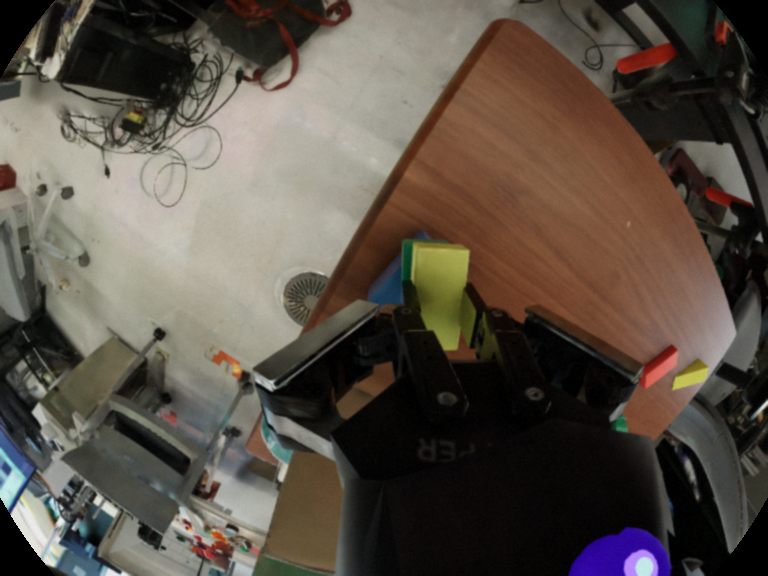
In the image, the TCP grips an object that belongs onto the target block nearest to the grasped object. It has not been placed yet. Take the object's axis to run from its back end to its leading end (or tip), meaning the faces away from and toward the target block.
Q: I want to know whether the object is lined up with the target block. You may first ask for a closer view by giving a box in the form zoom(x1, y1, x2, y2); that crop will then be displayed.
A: zoom(350, 210, 520, 380)
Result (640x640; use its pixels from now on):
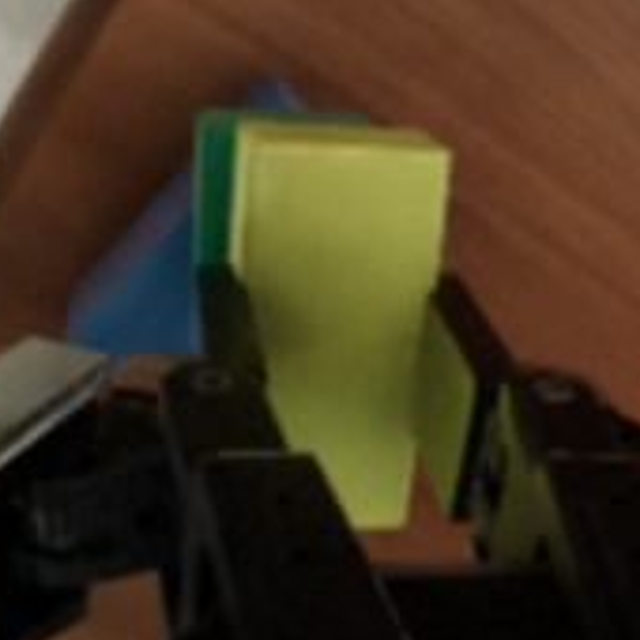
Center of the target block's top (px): (282, 312)
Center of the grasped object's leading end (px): (317, 314)
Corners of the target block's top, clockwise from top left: (200, 128), (383, 132), (352, 473), (190, 473)
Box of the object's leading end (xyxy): [212, 119, 426, 486]
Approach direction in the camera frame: [0.02, -0.38, 0.92]
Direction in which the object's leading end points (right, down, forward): [0.00, -0.32, 0.95]
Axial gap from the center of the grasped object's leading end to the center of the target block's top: 5.6 mm
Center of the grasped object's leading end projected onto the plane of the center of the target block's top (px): (312, 300)

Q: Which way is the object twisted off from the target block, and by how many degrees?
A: Clockwise, 2°

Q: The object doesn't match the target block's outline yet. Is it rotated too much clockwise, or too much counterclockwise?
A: It's rotated too much clockwise.

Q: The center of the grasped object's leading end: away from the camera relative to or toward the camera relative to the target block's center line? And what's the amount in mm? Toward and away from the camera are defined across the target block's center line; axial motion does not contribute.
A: Toward, 0.6 mm

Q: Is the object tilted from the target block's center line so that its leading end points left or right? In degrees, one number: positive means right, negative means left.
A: -2
